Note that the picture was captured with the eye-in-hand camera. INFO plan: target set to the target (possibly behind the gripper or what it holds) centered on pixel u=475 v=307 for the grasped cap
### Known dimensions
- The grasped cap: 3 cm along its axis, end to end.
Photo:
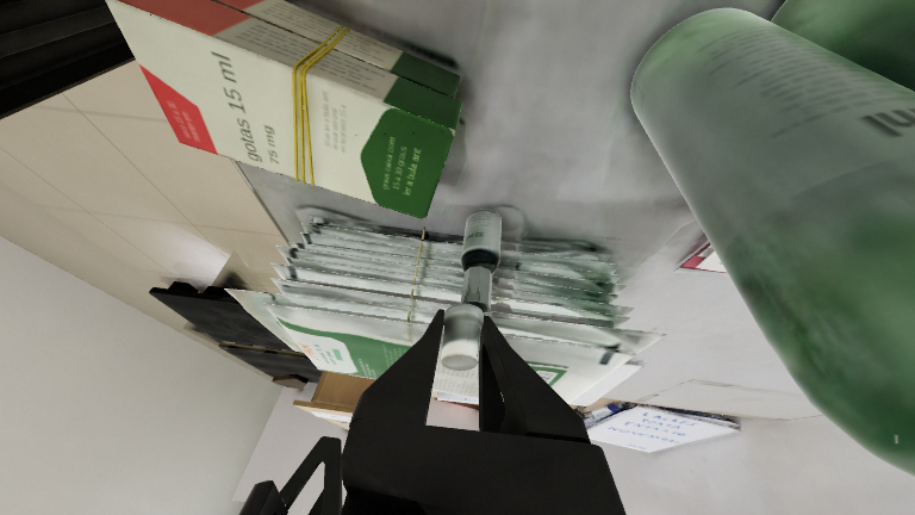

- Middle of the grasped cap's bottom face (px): (463, 314)
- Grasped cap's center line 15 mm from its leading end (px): (461, 337)
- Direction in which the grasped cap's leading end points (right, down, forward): [0.09, -0.66, 0.74]
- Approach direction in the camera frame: [0.11, -0.79, 0.61]
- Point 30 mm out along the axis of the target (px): (470, 360)
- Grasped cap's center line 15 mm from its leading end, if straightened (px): (461, 339)
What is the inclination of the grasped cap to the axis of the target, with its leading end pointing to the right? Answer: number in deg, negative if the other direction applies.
-1
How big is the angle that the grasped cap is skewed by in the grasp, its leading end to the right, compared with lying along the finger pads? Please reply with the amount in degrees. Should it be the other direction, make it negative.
2
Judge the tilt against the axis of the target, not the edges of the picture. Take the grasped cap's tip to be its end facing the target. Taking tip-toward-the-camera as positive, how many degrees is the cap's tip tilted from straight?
-10 degrees
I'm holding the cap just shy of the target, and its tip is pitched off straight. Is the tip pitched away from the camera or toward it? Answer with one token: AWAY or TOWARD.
AWAY
